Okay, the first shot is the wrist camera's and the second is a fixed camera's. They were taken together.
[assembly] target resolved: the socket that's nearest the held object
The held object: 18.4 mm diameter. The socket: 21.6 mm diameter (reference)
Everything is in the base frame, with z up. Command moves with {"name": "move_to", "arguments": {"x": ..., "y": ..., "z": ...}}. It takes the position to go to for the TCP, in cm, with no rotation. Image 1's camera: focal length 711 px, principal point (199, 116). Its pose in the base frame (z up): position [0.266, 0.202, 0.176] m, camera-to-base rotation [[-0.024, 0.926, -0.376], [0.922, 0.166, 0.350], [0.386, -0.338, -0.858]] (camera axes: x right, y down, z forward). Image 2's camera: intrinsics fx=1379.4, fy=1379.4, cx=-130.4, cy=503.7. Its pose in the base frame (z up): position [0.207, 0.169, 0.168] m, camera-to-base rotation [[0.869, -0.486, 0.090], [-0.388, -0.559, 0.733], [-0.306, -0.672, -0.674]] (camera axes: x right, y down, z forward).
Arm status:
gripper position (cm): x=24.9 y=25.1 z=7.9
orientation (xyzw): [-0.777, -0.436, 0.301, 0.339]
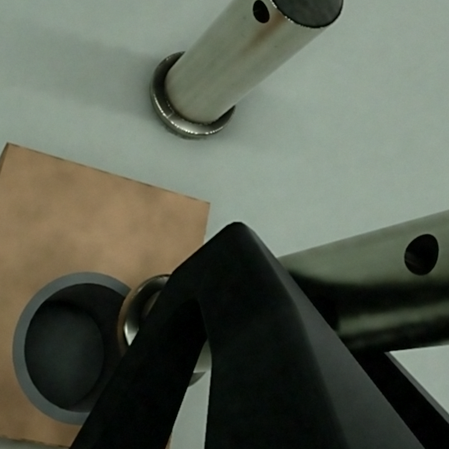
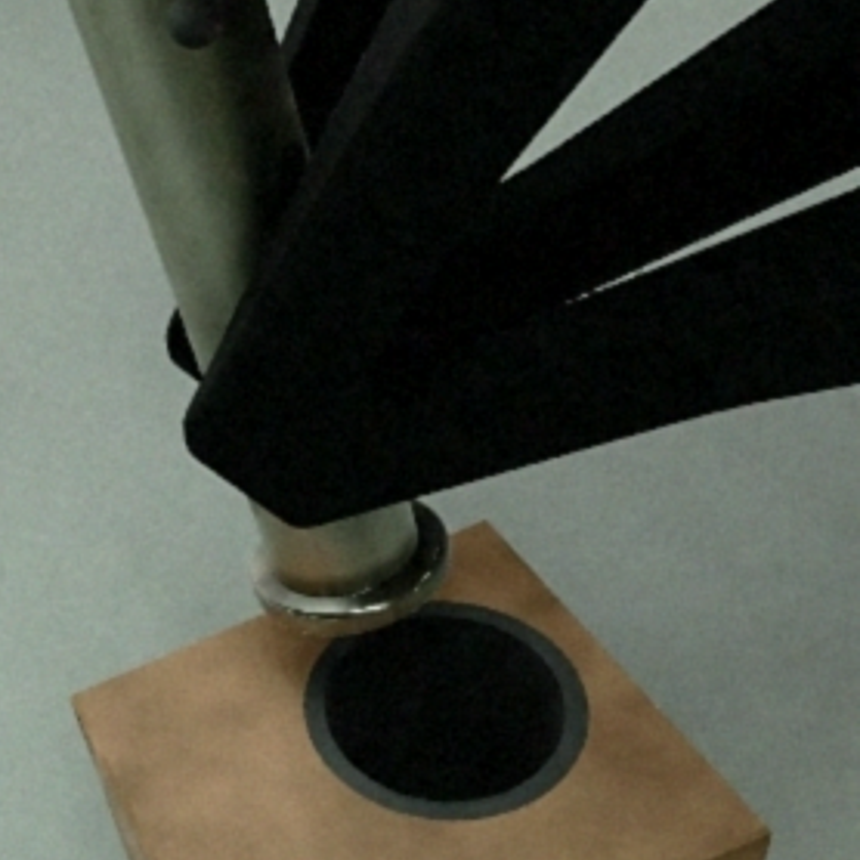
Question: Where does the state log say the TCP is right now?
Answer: x=24.9 y=25.1 z=7.9

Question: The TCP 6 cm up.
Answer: {"name": "move_to", "arguments": {"x": 24.9, "y": 25.1, "z": 13.9}}

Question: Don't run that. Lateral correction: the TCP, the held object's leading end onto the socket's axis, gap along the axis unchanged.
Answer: {"name": "move_to", "arguments": {"x": 25.1, "y": 24.1, "z": 7.9}}
